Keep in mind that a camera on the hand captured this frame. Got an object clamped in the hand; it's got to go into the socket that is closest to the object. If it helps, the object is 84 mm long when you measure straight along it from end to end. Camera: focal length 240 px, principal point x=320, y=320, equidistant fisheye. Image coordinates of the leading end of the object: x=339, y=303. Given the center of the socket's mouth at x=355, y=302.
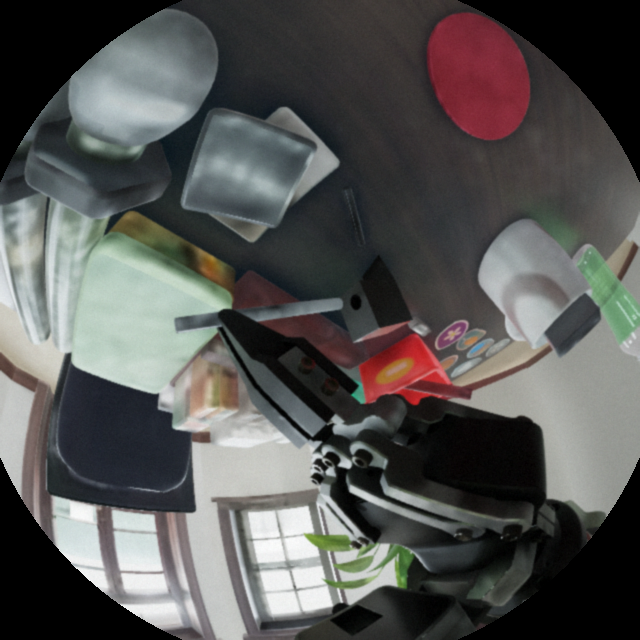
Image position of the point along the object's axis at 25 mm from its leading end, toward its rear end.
x=300, y=308

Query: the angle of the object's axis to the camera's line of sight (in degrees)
50

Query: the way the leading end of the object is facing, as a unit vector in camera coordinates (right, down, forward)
[0.81, -0.13, 0.58]

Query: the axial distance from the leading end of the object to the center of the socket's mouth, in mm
8

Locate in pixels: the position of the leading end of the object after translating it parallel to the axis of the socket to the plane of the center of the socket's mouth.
x=351, y=302

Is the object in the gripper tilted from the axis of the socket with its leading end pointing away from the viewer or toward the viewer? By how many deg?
0°

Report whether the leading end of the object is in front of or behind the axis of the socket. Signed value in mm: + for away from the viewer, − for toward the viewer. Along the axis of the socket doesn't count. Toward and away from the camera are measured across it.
+4
